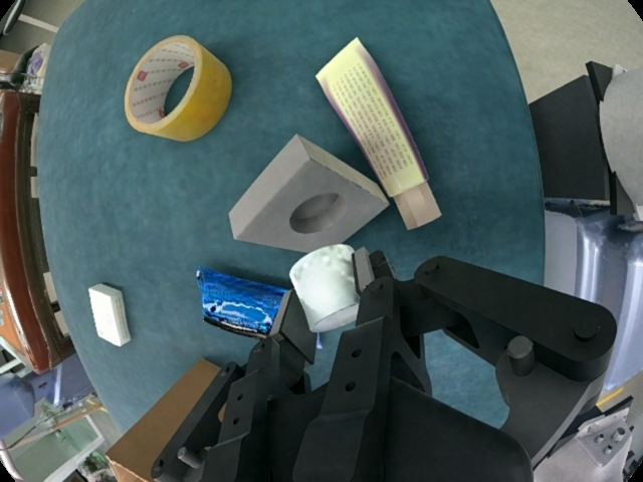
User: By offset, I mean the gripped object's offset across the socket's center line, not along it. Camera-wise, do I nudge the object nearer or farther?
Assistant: farther
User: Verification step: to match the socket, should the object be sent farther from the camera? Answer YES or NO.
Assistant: YES
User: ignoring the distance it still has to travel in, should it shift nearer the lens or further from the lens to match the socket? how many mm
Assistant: further from the lens, 5.8 mm
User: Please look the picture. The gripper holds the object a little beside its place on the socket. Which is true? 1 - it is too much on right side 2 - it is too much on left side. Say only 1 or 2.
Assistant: 2
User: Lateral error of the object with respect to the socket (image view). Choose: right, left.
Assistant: Left
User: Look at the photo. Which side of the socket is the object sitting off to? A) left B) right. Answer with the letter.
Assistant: A
